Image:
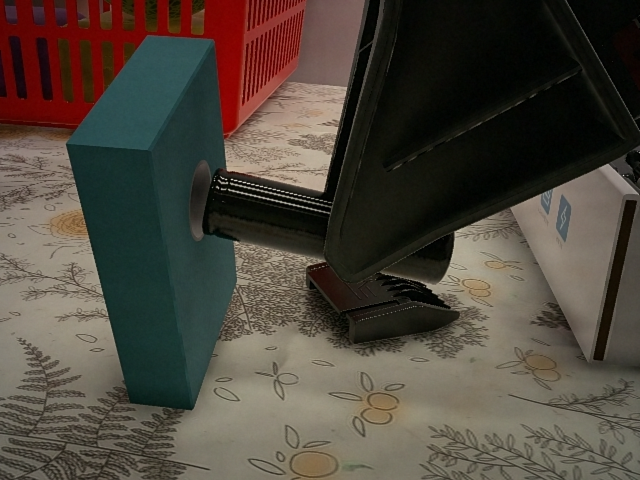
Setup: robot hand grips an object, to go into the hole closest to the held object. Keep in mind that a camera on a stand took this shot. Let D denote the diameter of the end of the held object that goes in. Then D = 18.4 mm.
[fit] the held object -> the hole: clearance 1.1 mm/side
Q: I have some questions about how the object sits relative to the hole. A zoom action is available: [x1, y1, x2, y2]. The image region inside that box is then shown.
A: [130, 110, 340, 320]
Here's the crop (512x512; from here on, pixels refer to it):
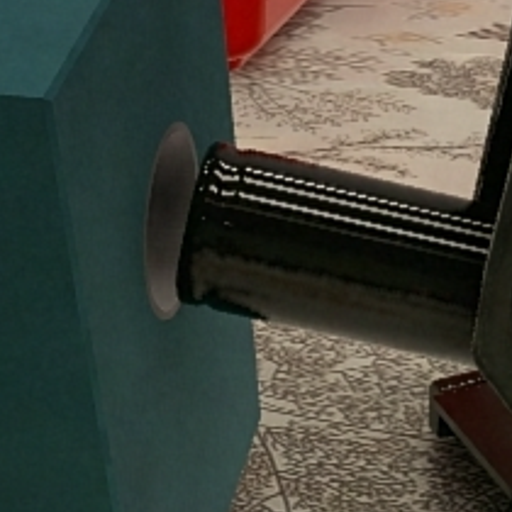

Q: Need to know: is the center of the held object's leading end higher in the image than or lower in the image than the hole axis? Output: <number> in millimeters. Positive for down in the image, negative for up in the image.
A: -0.3
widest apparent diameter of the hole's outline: 179 px
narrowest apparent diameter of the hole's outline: 48 px
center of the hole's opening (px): (172, 221)
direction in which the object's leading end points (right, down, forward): [-0.97, -0.22, -0.10]
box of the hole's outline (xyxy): [146, 131, 196, 310]

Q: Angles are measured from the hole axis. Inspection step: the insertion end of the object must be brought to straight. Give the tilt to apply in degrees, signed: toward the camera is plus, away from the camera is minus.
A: -12°

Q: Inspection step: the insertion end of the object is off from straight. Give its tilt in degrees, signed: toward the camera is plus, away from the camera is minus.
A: 12°
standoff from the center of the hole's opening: 3.9 mm
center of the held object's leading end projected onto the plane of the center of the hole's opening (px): (156, 217)
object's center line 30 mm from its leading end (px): (453, 280)
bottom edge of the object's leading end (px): (172, 301)

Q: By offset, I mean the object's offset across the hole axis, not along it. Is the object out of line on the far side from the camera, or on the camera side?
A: On the camera side, 6.8 mm.
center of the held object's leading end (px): (190, 220)
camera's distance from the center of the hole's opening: 21.5 cm
